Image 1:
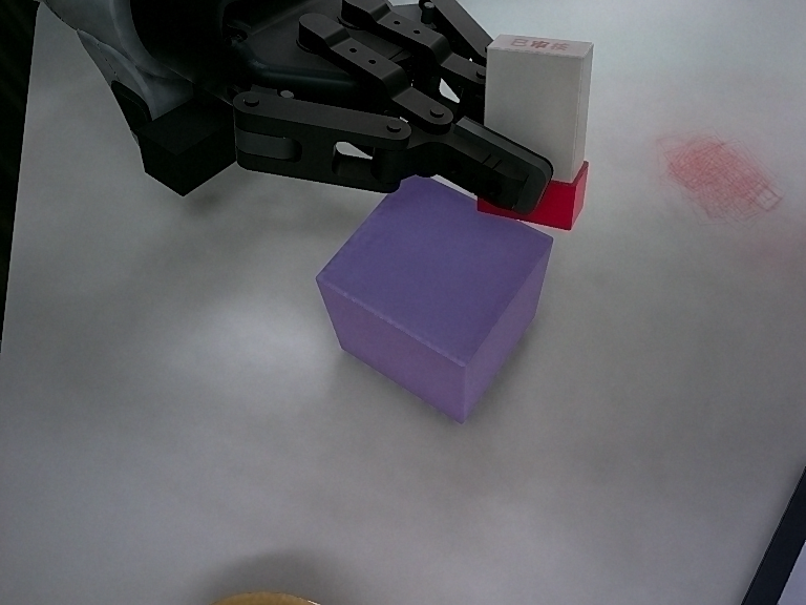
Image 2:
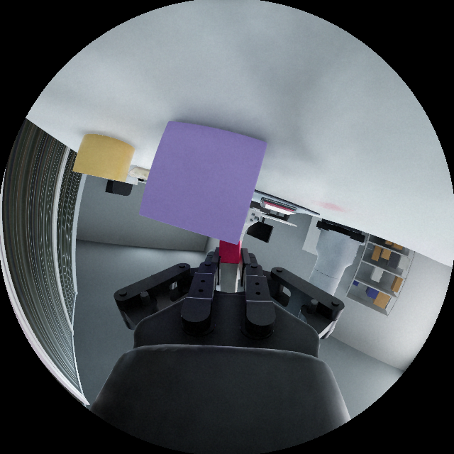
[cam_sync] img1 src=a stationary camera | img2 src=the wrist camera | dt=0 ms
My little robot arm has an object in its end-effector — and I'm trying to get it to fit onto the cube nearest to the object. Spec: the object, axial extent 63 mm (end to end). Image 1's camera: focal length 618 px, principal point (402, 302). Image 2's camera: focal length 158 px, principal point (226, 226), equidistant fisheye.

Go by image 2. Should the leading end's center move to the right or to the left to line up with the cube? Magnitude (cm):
left, 3.44 cm
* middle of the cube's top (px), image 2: (195, 223)
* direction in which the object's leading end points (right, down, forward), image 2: [0.04, -1.00, 0.07]
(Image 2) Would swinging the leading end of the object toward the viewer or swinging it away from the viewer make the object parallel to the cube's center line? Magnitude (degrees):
toward, 11.9°
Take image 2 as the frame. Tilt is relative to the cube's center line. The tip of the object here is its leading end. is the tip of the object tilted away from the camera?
yes
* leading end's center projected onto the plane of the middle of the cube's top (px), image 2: (234, 230)
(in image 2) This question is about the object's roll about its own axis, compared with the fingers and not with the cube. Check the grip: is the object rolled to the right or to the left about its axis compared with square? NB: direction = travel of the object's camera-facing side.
left
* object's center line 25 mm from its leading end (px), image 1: (533, 151)
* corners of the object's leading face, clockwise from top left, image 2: (219, 239), (225, 239), (241, 240), (239, 240)
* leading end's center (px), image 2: (231, 240)
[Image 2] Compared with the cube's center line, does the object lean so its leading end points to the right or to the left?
left
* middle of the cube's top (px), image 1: (434, 257)
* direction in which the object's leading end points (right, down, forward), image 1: [0.09, 0.73, 0.68]
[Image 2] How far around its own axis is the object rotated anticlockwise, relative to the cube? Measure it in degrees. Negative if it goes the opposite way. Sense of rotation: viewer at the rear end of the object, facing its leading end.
8.9
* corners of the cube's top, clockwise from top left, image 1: (410, 166), (555, 237), (464, 368), (313, 277)
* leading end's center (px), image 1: (529, 208)
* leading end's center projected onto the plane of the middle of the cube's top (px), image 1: (527, 222)
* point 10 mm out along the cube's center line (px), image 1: (433, 243)
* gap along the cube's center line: 0.93 cm
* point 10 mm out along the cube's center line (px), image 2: (192, 234)
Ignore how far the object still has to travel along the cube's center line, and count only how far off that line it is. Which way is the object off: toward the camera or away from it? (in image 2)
Away from the camera, 21.1 mm.
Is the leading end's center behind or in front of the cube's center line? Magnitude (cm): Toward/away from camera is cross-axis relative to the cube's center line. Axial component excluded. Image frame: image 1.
behind, 1.91 cm
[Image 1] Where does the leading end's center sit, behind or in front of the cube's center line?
behind
